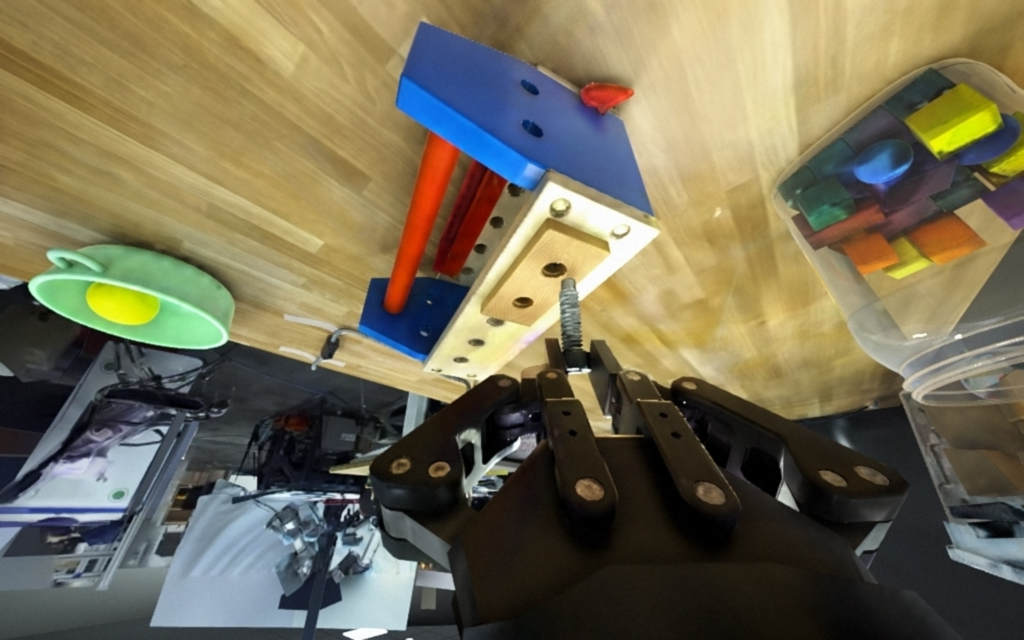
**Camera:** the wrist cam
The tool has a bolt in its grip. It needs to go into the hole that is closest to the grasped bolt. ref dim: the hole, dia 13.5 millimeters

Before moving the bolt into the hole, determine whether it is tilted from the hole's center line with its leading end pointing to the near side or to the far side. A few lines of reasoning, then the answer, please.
If it were straight, the bolt would be seen about 53° from end-on
It's seen about 67° from end-on
Its tail end leans 67 - 53 = 14° to the far side, so its leading end points to the near side
Answer: near side
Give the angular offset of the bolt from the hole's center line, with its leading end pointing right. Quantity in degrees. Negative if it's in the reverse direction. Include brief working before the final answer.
Leading end at (568, 280)
50 mm back along its center line: (573, 369)
If it were straight, that would be at (578, 362)
The difference has a component of 4.8 px left
At about 2.03 px/mm, that's 4.8 / 2.03 = 2.4 mm
Its tail end leans asin(2.4 / 50) = 3° that way, so its leading end points right
Answer: 3
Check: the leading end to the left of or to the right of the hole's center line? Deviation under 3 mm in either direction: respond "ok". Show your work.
Leading end at (568, 280), hole at (554, 270)
Gap along the axis ≈ 4.7 mm
Pushed straight in, it lands at (567, 273)
Its miss has a component of 12.7 px right
Scale that way ≈ 1.79 px/mm
Offset = 12.7 / 1.79 = 7.1 mm
Answer: right
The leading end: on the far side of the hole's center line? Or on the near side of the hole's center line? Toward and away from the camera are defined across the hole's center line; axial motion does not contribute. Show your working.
Leading end at (568, 280), hole at (554, 270)
Gap along the axis ≈ 4.7 mm
Pushed straight in, it lands at (567, 273)
Its miss has a component of 4.9 px to the far side
Scale that way ≈ 1.11 px/mm
Offset = 4.9 / 1.11 = 4.4 mm
Answer: far side
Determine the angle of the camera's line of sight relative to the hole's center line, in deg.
51
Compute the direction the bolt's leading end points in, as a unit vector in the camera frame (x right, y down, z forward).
[-0.01, -0.96, 0.29]
